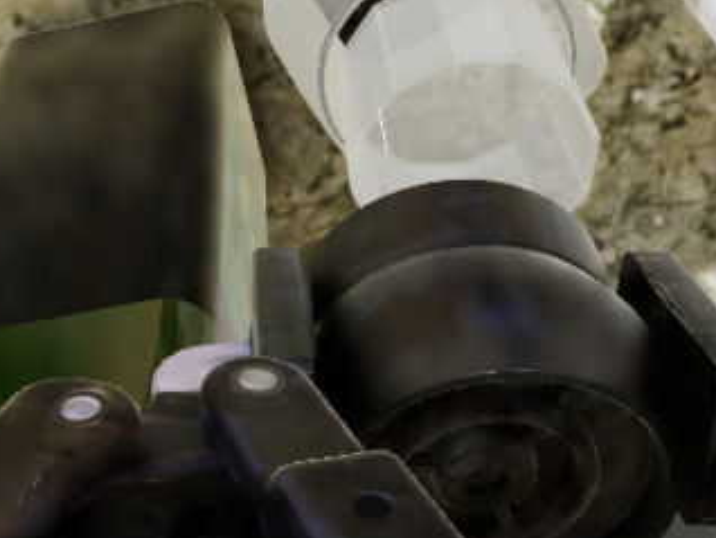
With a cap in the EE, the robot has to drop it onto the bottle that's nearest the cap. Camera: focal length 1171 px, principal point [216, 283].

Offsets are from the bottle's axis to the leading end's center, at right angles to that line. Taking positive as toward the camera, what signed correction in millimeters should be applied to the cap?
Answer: +4.7 mm

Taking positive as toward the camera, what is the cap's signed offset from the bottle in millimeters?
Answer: -4.7 mm
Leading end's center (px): [445, 307]
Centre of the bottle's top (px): [473, 165]
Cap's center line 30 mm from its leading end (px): [479, 454]
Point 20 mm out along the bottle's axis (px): [494, 234]
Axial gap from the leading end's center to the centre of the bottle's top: 28.6 mm
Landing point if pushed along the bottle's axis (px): [421, 203]
